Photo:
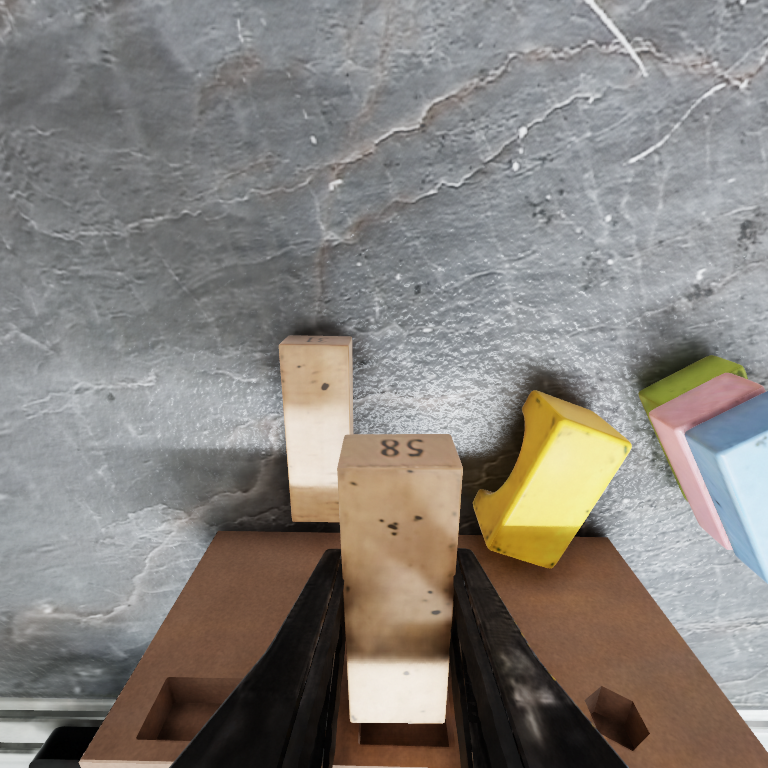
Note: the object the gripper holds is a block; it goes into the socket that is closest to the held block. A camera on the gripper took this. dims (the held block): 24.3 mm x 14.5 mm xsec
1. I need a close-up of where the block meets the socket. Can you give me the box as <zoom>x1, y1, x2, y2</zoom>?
<zoom>200, 348, 620, 768</zoom>
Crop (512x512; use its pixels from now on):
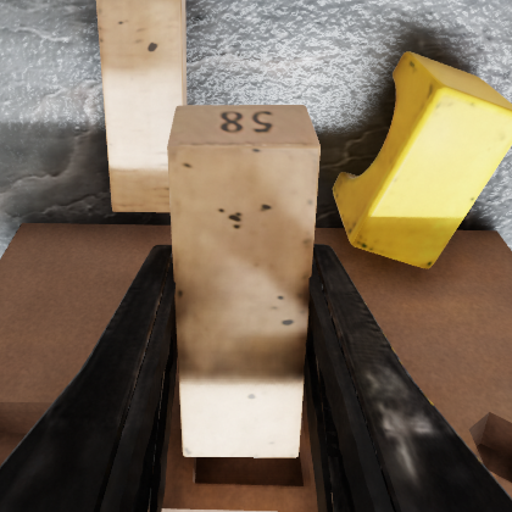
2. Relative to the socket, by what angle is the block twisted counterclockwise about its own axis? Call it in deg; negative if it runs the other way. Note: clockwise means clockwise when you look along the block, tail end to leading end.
1
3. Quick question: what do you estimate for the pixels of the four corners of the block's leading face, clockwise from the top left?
(187, 388), (289, 388), (298, 459), (182, 459)
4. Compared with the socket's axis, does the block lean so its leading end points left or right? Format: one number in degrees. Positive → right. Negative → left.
1
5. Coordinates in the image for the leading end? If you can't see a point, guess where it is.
(239, 421)
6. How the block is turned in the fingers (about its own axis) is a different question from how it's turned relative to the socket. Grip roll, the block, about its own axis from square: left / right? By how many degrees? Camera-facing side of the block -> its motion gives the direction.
Right, 1 degree
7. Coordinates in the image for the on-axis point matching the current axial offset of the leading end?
(251, 414)
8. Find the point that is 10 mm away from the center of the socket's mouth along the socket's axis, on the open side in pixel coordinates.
(251, 414)
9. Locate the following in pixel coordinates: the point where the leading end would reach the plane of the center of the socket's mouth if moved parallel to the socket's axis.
(238, 450)
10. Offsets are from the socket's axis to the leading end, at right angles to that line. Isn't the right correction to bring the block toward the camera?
No
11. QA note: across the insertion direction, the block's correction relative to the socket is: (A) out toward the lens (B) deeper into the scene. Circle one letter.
B
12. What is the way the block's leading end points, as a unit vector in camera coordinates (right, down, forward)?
[0.00, 0.94, 0.33]
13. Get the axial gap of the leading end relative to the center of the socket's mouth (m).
0.0099 m
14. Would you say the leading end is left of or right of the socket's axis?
Left
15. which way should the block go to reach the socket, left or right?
right
